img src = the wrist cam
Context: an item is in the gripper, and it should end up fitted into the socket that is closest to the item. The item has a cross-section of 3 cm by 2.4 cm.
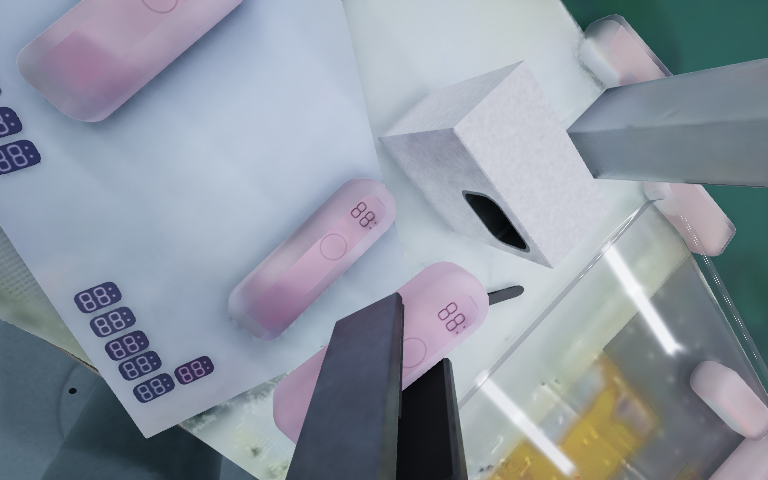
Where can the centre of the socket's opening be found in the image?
(494, 221)
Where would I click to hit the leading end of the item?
(475, 279)
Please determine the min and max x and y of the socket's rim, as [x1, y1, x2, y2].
[465, 193, 526, 249]
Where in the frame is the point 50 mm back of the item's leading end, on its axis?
(380, 353)
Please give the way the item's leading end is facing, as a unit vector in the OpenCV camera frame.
[0.79, -0.61, 0.07]
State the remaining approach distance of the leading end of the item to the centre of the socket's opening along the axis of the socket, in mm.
23.7 mm
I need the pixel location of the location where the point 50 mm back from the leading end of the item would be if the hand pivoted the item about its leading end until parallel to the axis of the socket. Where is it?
(390, 365)
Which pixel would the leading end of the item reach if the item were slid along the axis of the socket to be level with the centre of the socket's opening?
(513, 240)
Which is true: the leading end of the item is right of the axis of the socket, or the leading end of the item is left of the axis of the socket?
Right
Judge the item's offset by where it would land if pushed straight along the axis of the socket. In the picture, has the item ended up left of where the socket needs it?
No
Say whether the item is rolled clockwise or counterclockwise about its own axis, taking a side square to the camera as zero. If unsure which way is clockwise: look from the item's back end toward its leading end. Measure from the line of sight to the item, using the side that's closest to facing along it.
Clockwise
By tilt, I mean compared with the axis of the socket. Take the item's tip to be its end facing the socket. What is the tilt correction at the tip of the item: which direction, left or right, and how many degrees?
Left, 7°
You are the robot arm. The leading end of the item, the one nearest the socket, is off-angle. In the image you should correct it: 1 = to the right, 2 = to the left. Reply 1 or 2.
2
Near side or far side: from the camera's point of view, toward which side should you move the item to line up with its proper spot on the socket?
Near side
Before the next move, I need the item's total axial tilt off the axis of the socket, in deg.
7°
